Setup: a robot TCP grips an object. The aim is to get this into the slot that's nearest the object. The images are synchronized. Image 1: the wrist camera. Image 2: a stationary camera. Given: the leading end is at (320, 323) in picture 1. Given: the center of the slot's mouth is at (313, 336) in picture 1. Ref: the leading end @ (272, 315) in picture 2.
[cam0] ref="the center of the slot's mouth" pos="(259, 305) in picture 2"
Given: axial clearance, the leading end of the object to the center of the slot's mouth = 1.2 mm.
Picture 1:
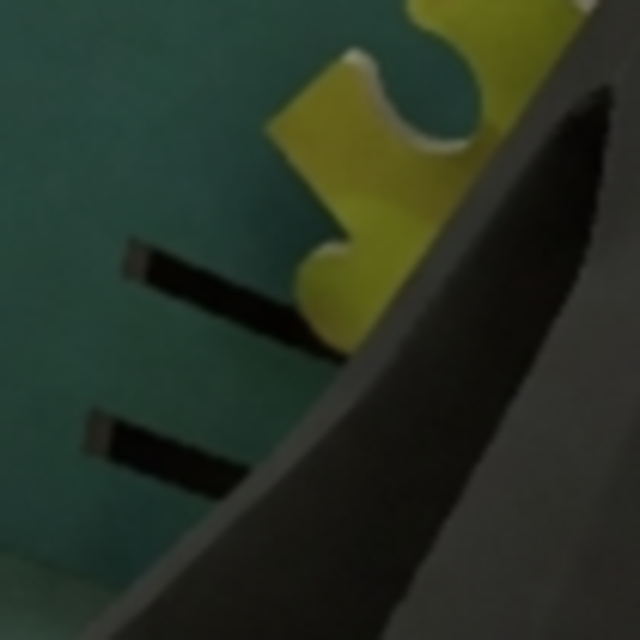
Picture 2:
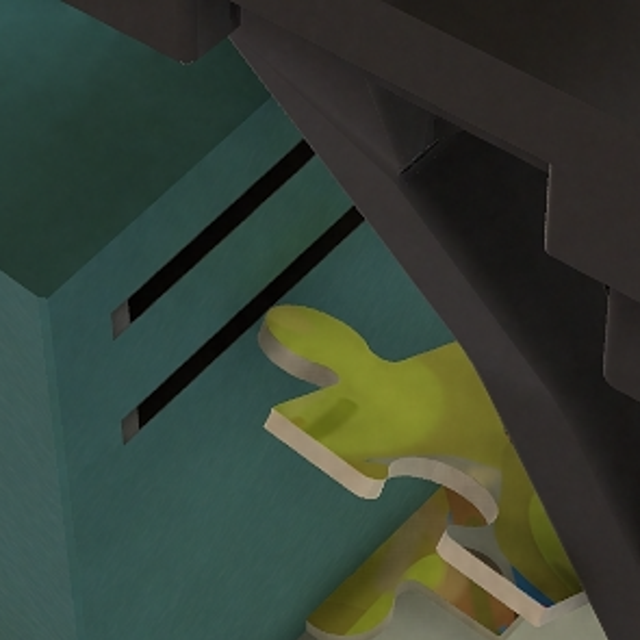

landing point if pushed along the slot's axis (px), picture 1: (312, 328)

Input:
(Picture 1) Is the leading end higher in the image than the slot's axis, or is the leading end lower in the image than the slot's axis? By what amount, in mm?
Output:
higher, 0.5 mm

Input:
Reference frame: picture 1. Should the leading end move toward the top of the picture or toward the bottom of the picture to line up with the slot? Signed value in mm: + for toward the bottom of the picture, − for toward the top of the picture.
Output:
0.5

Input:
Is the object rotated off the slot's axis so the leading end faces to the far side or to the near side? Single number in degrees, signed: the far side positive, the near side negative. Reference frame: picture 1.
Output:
-1
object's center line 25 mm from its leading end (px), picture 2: (496, 477)
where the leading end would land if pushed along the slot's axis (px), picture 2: (261, 308)
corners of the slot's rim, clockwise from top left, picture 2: (137, 407), (376, 184), (377, 208), (139, 430)
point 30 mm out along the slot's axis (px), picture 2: (531, 496)
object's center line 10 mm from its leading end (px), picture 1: (389, 273)

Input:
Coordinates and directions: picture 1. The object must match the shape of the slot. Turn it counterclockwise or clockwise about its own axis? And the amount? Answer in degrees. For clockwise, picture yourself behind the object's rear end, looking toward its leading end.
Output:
counterclockwise, 34°

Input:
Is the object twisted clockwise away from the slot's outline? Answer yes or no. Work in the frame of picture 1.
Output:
Yes
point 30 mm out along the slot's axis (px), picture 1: (545, 171)
